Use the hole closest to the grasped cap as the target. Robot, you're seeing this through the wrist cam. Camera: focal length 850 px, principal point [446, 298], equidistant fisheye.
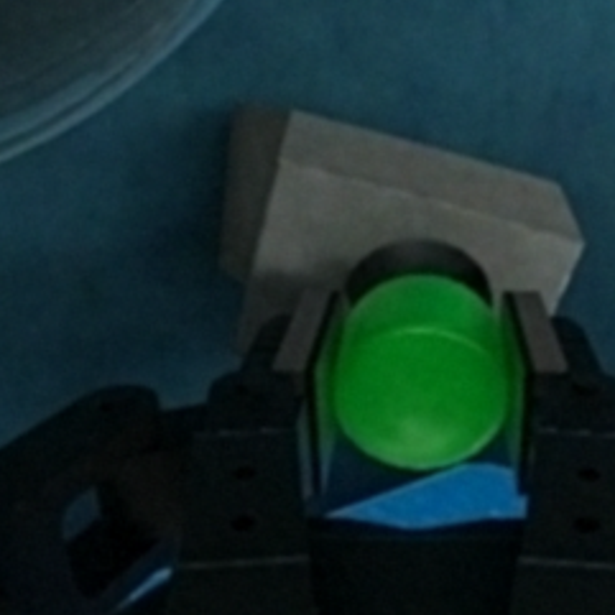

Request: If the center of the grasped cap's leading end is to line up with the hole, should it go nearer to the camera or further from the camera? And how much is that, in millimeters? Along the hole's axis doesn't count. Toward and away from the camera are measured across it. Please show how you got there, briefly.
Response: Leading end at [422, 348], hole at [416, 306]
Gap along the axis ≈ 17.9 mm
Pushed straight in, it lands at [418, 299]
Its miss has a component of 6.5 px nearer to the camera
Scale that way ≈ 4.05 px/mm
Offset = 6.5 / 4.05 = 1.6 mm
Final answer: Further, 1.6 mm

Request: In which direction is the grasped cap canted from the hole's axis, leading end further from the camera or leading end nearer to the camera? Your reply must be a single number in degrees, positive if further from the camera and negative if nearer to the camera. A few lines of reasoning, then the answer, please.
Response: Leading end at [422, 348]
10 mm back along its center line: [421, 375]
If it were straight, that would be at [424, 380]
The difference has a component of 5.1 px nearer to the camera
At about 4.4 px/mm, that's 5.1 / 4.4 = 1.2 mm
Its tail end leans asin(1.2 / 10) = 7° that way, so its leading end points further from the camera
Final answer: 7

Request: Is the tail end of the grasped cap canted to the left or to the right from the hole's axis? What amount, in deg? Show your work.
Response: Leading end at [422, 348]
10 mm back along its center line: [421, 375]
If it were straight, that would be at [424, 380]
The difference has a component of 3.0 px to the left
At about 5.52 px/mm, that's 3.0 / 5.52 = 0.5 mm
Its tail end leans asin(0.5 / 10) = 3° that way, so its leading end points to the right
Final answer: Left, 3°
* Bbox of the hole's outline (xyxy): [340, 238, 492, 367]
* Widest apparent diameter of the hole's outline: 152 px
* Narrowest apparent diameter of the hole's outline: 129 px
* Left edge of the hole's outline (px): [340, 311]
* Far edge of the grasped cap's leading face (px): [426, 415]
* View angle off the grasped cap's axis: 29°
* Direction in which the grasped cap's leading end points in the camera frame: [-0.01, -0.43, 0.90]
